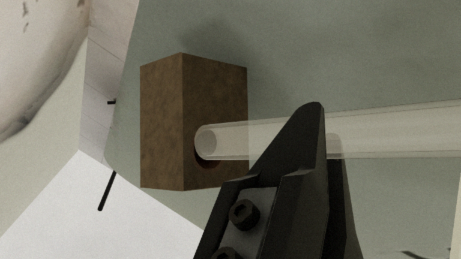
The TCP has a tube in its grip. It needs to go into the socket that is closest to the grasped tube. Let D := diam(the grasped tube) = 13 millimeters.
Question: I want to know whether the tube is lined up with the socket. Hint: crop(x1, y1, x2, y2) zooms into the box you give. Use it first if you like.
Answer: crop(140, 99, 300, 259)
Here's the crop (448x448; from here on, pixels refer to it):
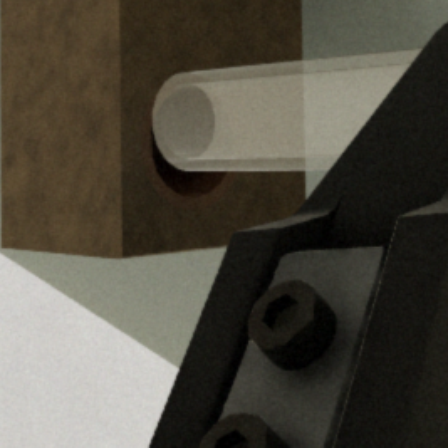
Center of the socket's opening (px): [193, 141]
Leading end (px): [188, 121]
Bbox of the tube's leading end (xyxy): [152, 72, 222, 170]
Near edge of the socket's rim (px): [150, 144]
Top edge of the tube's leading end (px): [186, 71]
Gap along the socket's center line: 7.2 mm
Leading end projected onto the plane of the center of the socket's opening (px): [153, 123]
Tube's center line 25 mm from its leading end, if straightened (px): [335, 112]
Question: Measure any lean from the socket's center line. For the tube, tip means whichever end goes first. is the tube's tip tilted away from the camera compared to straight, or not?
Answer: no
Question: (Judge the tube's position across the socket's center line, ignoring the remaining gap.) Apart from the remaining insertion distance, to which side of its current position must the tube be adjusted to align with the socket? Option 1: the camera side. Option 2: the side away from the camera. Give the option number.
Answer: 2
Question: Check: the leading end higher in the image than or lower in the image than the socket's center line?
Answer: Higher
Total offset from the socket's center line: 7.6 mm
